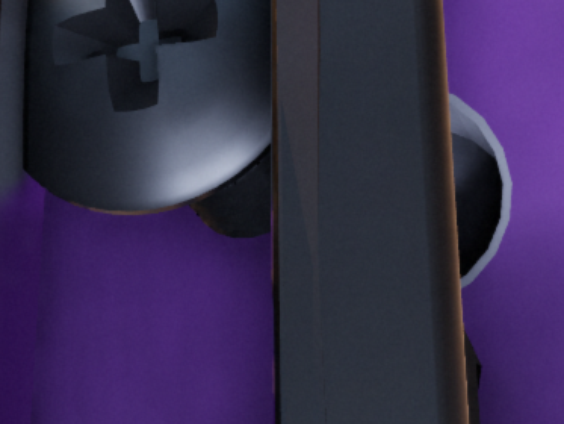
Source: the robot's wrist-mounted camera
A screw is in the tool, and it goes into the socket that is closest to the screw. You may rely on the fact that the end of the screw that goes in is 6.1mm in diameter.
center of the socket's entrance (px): x=395, y=194
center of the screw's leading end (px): x=256, y=188
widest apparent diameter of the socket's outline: 213 px
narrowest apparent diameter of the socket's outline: 207 px
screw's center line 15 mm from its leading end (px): x=157, y=61
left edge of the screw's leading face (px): x=197, y=192
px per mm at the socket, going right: 19.7
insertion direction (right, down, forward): [0.21, 0.18, 0.96]
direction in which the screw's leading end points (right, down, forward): [0.31, 0.40, 0.86]
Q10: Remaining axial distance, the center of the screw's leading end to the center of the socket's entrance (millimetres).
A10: Unclear when looking along the axis: roughly 0 to 8 mm. A side view would settle it.
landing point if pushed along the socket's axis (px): x=271, y=199
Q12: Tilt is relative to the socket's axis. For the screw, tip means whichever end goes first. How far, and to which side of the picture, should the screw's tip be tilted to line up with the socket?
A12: 6.2° to the left
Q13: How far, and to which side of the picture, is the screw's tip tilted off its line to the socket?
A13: 6.2° to the right
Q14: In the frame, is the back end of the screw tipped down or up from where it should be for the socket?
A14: up
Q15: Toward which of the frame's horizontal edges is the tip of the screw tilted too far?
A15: Toward the bottom edge
